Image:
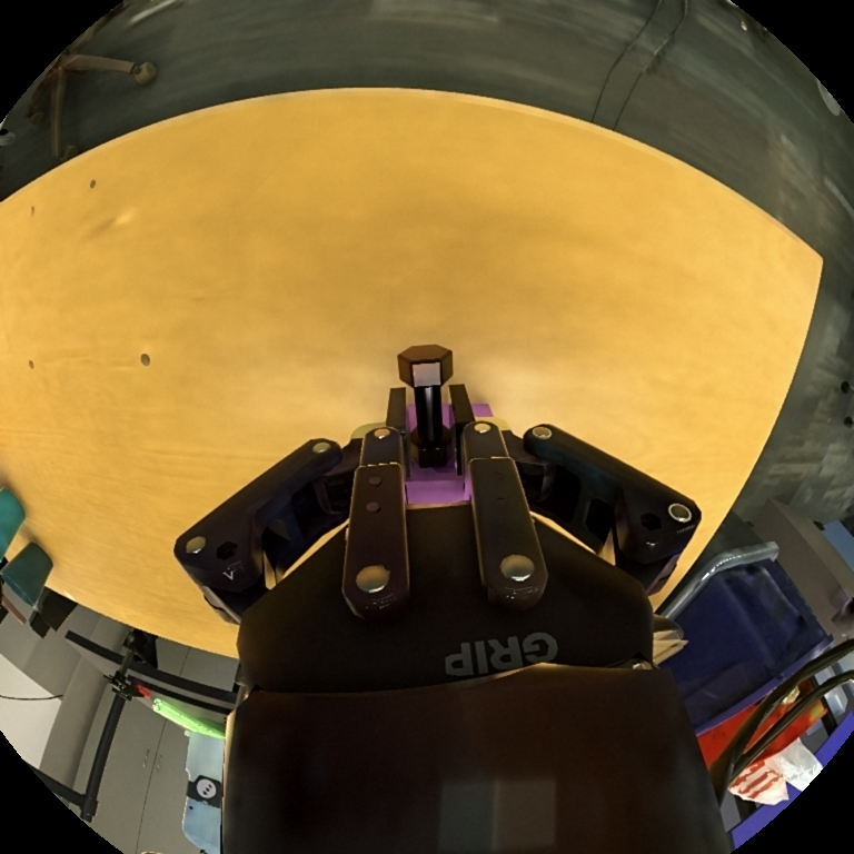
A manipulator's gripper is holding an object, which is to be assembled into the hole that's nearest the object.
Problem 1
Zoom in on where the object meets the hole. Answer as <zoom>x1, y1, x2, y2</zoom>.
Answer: <zoom>320, 290, 500, 470</zoom>
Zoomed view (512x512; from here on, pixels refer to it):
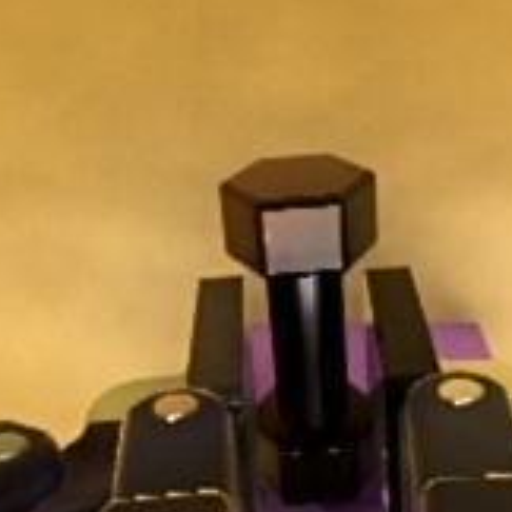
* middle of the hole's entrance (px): (370, 472)
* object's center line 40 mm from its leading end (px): (301, 237)
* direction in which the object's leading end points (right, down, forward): [0.06, 0.85, 0.52]
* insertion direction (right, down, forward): [-0.01, 0.87, 0.50]
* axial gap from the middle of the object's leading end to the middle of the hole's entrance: 1.4 mm
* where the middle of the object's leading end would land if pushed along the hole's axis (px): (317, 480)
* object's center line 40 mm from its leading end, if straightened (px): (323, 233)
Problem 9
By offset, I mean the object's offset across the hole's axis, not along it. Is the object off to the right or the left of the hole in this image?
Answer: The left
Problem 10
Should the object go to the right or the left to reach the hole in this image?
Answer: The right
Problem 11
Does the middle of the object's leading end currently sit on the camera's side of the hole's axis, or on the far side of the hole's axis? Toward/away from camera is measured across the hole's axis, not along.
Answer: camera's side
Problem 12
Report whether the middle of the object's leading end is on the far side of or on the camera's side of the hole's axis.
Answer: camera's side
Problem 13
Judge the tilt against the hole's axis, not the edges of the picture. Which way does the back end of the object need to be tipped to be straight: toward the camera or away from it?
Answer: The back end needs to be tipped away from the camera.
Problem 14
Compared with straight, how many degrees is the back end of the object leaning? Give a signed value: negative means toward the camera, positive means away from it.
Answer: -2°
